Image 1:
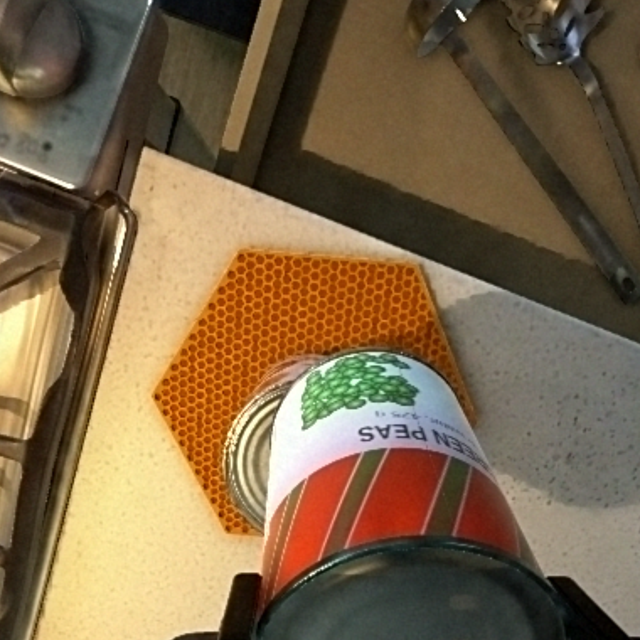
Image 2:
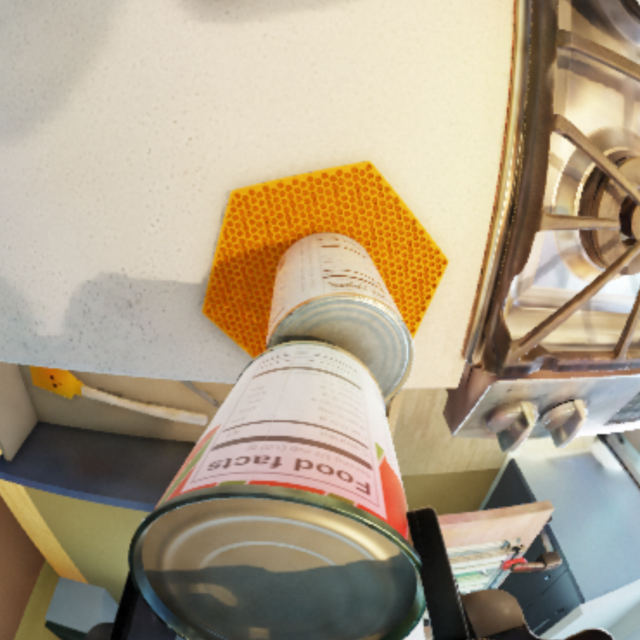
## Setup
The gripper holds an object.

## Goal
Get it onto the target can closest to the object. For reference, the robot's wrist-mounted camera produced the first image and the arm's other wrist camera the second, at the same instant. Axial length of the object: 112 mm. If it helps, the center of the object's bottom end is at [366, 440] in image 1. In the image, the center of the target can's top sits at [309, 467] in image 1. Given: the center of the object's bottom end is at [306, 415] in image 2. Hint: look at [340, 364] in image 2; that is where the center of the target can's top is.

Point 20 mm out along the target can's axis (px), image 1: [309, 481]
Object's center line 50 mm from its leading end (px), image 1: [380, 514]
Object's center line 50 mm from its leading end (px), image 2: [296, 473]
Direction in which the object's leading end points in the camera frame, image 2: [0.06, -0.19, 0.98]
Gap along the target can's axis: 13 mm
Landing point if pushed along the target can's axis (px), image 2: [306, 398]
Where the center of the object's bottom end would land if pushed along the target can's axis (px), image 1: [363, 433]
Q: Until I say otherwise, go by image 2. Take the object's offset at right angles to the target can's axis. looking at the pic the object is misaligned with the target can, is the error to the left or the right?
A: to the left
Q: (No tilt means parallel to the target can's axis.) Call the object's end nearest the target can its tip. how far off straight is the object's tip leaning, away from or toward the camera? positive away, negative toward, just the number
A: +15°
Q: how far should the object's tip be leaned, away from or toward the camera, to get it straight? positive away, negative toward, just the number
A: -15°
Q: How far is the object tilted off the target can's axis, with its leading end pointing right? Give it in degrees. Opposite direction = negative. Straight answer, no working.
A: +4
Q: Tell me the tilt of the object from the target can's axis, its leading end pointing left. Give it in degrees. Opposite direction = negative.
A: -4
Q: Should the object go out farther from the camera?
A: No
